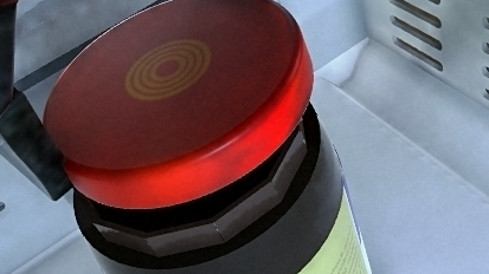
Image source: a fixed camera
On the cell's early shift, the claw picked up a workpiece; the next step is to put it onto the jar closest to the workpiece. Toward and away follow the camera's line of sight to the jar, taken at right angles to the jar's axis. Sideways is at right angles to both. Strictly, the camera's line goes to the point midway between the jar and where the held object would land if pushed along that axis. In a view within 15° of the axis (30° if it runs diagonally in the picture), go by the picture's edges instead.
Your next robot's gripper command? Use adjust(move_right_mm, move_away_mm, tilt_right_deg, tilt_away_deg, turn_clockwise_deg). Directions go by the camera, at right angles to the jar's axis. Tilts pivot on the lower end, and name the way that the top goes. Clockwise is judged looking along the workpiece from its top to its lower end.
adjust(-3.9, -5.1, 1, -1, 0)
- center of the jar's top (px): (183, 134)
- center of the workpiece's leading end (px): (185, 102)
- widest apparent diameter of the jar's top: 242 px
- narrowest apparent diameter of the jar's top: 158 px
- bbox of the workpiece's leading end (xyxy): [62, 21, 314, 210]
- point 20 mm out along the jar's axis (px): (151, 72)
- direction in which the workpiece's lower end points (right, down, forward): [0.27, 0.70, 0.66]
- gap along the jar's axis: 4 mm
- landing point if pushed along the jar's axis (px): (191, 115)
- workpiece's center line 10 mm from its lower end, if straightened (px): (170, 71)
